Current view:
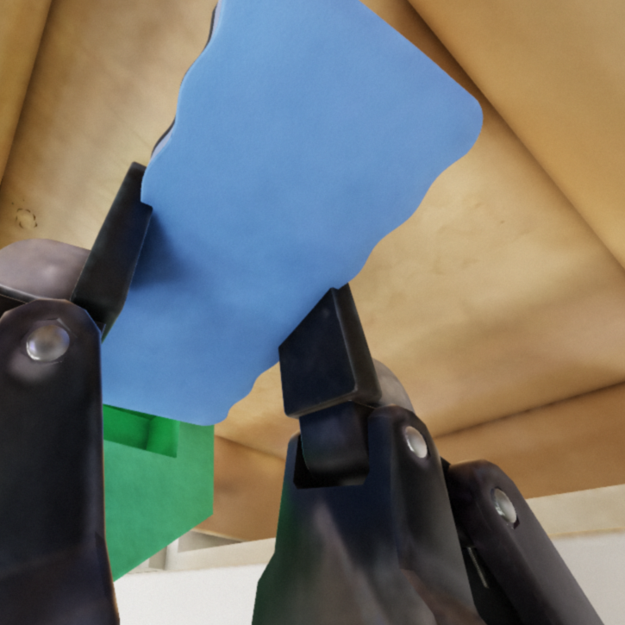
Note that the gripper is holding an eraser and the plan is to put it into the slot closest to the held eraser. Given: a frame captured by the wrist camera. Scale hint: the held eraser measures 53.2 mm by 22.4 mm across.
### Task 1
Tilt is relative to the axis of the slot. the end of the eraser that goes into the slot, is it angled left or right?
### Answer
right
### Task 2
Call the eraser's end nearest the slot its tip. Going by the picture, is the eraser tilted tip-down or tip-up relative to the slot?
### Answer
tip-down
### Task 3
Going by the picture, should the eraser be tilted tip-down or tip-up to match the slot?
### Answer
tip-up
